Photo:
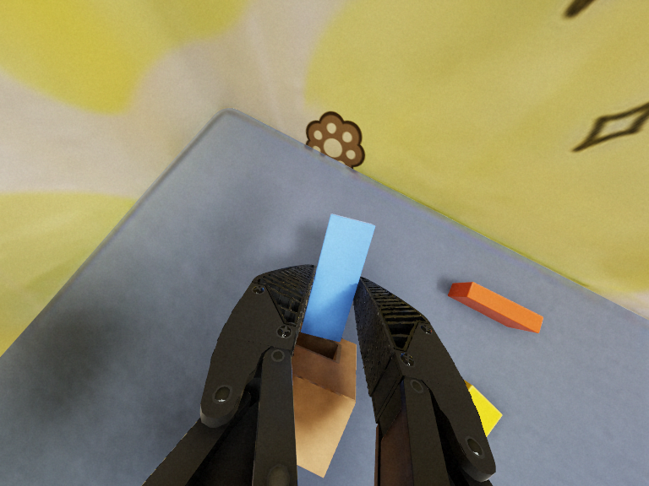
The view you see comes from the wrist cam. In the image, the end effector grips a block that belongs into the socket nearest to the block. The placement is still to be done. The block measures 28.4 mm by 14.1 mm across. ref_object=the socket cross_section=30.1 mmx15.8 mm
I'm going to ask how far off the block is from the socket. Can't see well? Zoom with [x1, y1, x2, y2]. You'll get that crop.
[220, 170, 430, 380]
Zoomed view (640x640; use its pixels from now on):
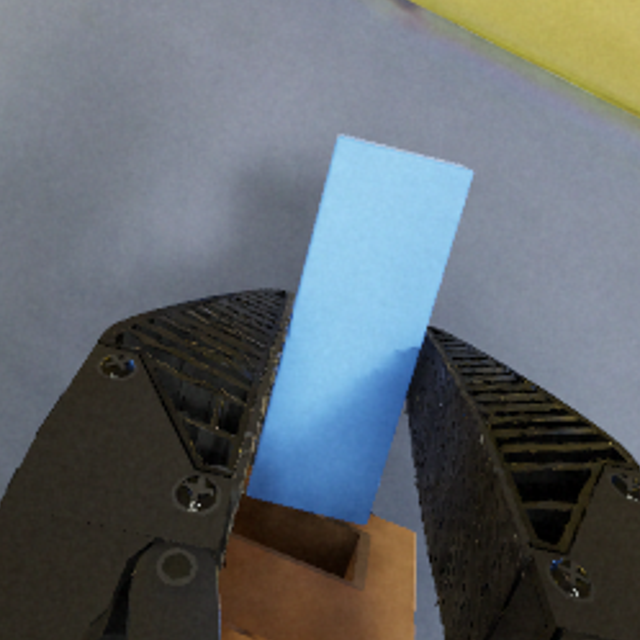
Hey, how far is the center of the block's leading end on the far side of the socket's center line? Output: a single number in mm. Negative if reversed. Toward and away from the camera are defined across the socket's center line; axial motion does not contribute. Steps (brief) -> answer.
Leading end at (307, 493), socket at (294, 531)
Gap along the axis ≈ 5.1 mm
Pushed straight in, it lands at (301, 511)
Its miss has a component of 21.2 px away from the camera
Scale that way ≈ 2.85 px/mm
Offset = 21.2 / 2.85 = 7.4 mm
So: 7.4
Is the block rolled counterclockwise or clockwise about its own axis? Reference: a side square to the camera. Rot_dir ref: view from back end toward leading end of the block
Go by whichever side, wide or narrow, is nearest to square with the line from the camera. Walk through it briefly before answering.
Across its leading end, its midline runs from (249, 478) to (365, 507)
Square to the camera, that would run from (251, 474) to (365, 512)
So it's rolled about 6° counterclockwise
So: counterclockwise
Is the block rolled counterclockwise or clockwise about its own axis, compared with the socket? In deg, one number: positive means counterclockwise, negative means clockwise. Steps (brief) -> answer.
Across its leading end, its midline runs from (249, 478) to (365, 507)
Matched to the socket, that would run from (251, 473) to (365, 512)
So it's rolled about 8° counterclockwise
So: 8
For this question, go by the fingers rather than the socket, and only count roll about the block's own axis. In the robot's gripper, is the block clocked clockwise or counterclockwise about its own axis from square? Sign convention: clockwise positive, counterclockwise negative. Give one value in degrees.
2
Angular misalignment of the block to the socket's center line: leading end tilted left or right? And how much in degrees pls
3 degrees right
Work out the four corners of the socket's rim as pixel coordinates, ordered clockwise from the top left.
(243, 486), (360, 533), (353, 582), (222, 528)
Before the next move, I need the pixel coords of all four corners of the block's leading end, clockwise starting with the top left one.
(254, 461), (364, 489), (366, 528), (245, 497)
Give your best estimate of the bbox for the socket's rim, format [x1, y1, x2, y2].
[222, 486, 360, 582]
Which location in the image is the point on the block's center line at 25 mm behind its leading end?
(334, 398)
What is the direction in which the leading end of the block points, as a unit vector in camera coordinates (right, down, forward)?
[-0.24, 0.95, 0.19]
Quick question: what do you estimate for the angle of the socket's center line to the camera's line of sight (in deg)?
52
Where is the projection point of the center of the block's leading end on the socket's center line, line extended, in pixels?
(300, 512)
